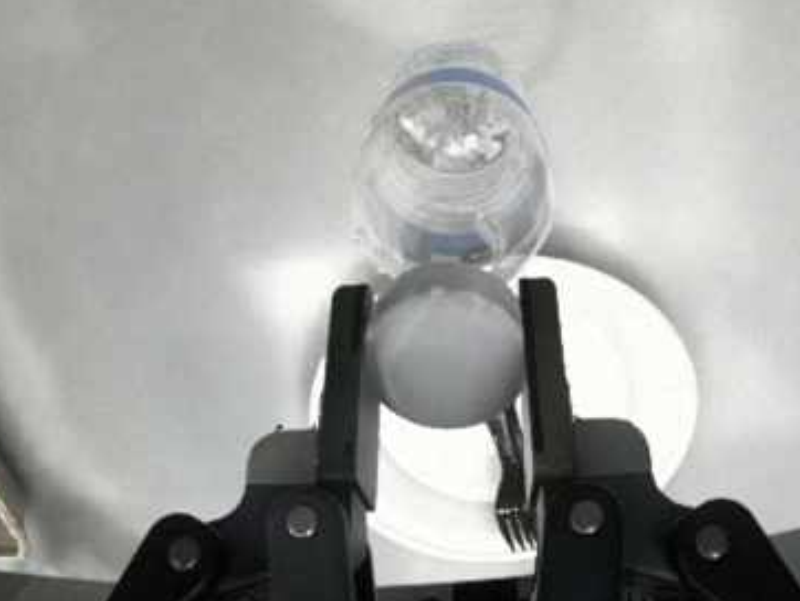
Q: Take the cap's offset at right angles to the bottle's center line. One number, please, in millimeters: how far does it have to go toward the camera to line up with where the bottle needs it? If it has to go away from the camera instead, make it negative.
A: -1.5 mm
